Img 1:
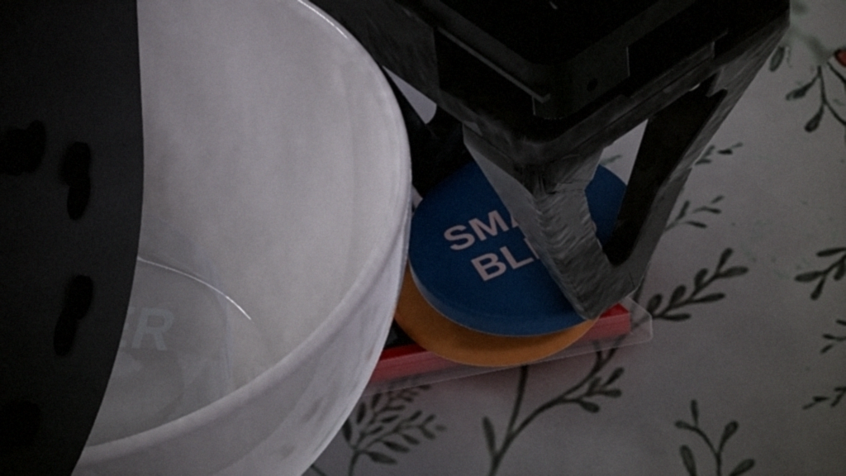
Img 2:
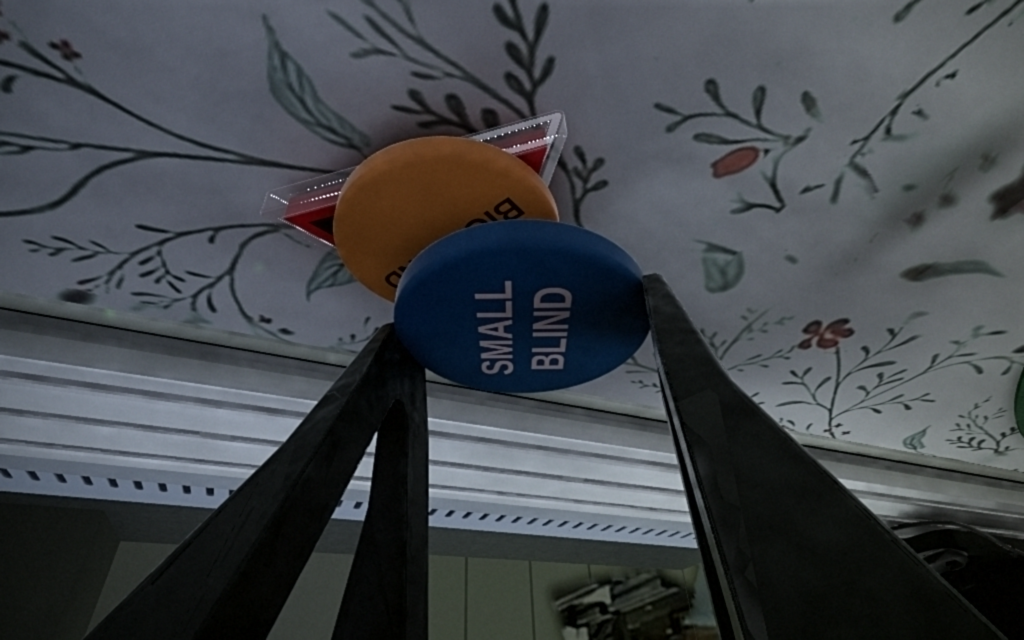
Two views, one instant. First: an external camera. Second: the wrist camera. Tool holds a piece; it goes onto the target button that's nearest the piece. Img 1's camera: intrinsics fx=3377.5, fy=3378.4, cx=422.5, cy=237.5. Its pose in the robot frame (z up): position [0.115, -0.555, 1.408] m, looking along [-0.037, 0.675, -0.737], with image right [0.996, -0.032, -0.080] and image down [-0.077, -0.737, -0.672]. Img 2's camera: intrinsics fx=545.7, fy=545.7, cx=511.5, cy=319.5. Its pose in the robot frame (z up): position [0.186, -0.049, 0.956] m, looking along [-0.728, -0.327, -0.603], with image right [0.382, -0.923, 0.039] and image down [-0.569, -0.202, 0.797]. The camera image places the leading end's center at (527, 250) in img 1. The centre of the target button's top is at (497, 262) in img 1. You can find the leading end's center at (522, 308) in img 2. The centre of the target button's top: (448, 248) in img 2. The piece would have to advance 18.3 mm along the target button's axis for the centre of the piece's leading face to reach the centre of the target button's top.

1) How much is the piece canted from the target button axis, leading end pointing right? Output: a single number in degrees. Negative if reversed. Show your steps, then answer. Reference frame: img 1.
Leading end at (527, 250)
10 mm back along its center line: (522, 216)
If it were straight, that would be at (524, 217)
The difference has a component of 1.2 px left
At about 4.88 px/mm, that's 1.2 / 4.88 = 0.2 mm
Its back end leans asin(0.2 / 10) = 1° that way, so its leading end points right
=> +1
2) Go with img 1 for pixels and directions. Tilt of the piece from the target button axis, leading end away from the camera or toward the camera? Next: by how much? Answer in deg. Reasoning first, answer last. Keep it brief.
If it were straight, the piece would be seen about 42° from end-on
It's seen about 44° from end-on
Its back end leans 44 - 42 = 2° away from the camera, so its leading end points toward the camera
=> toward, 2 deg
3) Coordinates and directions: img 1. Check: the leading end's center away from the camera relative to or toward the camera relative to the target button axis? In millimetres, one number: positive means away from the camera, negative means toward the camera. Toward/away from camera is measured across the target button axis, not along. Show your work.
Img 1: leading end at (527, 250), target button at (497, 262)
Img 2: leading end at (522, 308), target button at (448, 248)
Let g be the gap along the axis, d the offset away from img 1's camera, and s the offset to the right in img 1
s ≈ 6.4 mm
In img 1 it looks 2.0 mm out along the axis: 0.67 g + 0.74 d = 2.0
In img 2 it looks 14.9 mm across the axis (right is positive): -0.97 d + 0.25 s = 14.9
Solving: g = 18.1 mm, d = -13.7 mm
=> -13.7
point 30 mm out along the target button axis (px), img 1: (488, 166)
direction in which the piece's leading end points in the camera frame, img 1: [0.11, 0.69, 0.72]
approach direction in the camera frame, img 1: [0.08, 0.67, 0.74]
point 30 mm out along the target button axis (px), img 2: (443, 364)
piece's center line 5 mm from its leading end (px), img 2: (522, 329)
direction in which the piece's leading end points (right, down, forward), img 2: [0.00, -0.81, 0.59]
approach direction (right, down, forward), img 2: [-0.04, -0.80, 0.60]
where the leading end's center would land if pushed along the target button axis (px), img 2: (518, 242)
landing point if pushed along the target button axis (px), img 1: (531, 308)
